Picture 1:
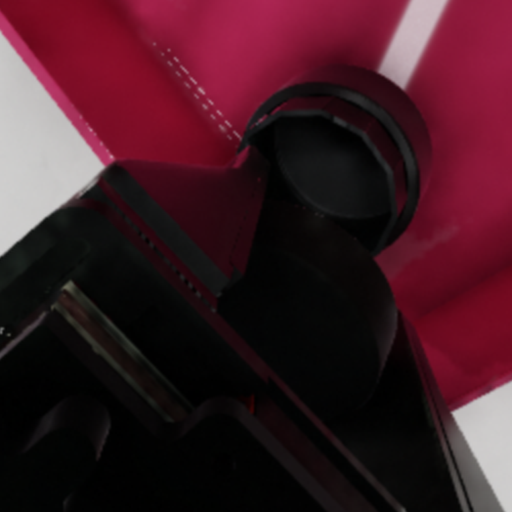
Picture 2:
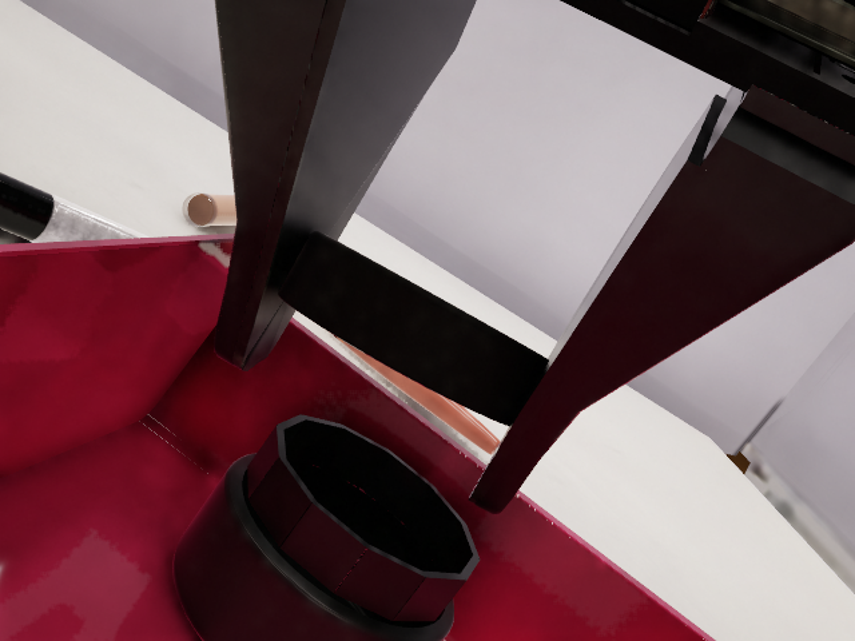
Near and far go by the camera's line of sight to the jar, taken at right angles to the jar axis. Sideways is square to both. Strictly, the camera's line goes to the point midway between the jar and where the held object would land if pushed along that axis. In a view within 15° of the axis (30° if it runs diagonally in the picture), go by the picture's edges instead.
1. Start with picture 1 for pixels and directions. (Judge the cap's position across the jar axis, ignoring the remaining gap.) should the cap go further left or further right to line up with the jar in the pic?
further left
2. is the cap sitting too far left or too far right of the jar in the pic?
too far right
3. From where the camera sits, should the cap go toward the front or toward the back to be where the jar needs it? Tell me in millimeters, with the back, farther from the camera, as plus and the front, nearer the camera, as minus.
-10.3 mm
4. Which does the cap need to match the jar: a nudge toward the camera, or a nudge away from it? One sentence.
It needs a nudge toward the camera.
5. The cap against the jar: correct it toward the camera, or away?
toward the camera
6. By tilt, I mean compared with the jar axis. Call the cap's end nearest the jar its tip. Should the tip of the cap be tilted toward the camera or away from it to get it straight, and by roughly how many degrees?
Away from the camera, 12°
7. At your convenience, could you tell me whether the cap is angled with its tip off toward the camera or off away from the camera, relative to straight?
Toward
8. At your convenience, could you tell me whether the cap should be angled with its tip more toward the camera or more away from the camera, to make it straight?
Away
